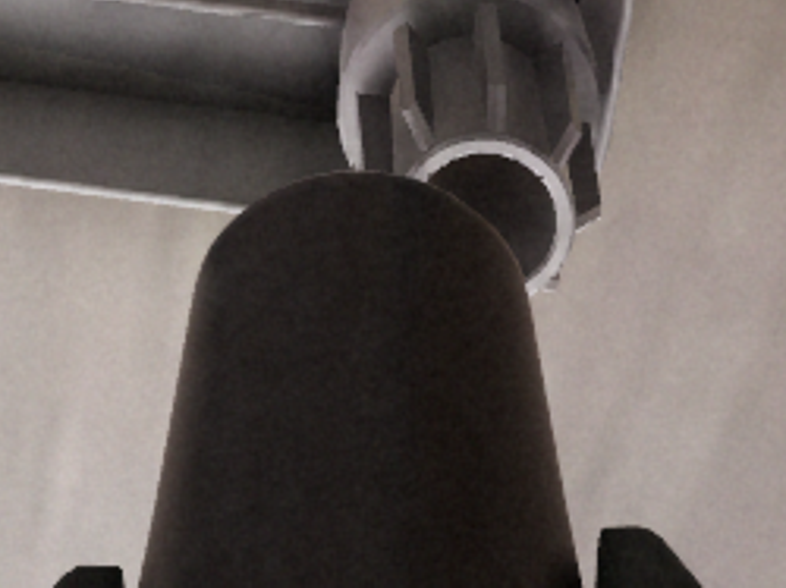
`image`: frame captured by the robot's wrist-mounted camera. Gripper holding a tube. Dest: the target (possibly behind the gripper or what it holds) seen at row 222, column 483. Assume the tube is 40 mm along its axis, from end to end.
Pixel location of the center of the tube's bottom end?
(360, 299)
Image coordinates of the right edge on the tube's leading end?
(527, 292)
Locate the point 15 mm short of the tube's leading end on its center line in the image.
(360, 466)
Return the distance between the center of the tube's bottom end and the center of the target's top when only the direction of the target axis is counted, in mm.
18.8
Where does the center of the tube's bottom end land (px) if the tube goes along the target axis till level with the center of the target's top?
(362, 185)
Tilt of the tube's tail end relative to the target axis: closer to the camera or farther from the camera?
farther
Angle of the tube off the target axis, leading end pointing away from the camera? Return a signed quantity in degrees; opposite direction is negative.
-13
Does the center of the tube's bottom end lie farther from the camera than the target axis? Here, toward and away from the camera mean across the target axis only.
no
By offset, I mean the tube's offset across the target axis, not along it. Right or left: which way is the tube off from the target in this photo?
It's off to the left.
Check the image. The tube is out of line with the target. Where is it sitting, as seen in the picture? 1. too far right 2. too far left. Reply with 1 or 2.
2
